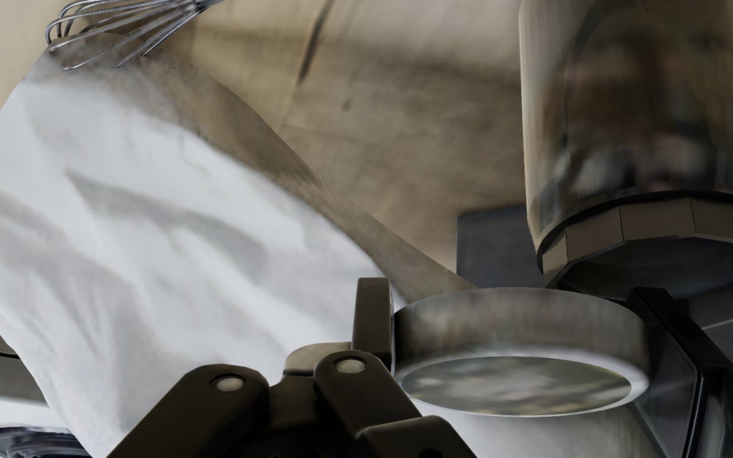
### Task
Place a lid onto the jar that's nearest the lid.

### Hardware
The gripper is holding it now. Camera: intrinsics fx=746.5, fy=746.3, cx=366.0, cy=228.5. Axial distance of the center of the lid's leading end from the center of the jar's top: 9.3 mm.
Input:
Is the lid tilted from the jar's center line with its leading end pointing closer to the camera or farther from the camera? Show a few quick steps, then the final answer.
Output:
If it were straight, the lid would be seen about 67° from end-on
It's seen about 71° from end-on
Its rear end leans 71 - 67 = 4° farther from the camera, so its leading end points closer to the camera
So: Closer

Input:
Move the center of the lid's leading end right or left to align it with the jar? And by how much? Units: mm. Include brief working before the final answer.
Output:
Leading end at [511, 333], jar at [662, 291]
Gap along the axis ≈ 9.3 mm
Pushed straight on, it lands at [509, 294]
Its miss has a component of 152.5 px left
Scale that way ≈ 4.83 px/mm
Offset = 152.5 / 4.83 = 31.6 mm
So: Right, 31.6 mm
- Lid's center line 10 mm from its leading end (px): [512, 379]
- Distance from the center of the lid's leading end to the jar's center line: 31.7 mm
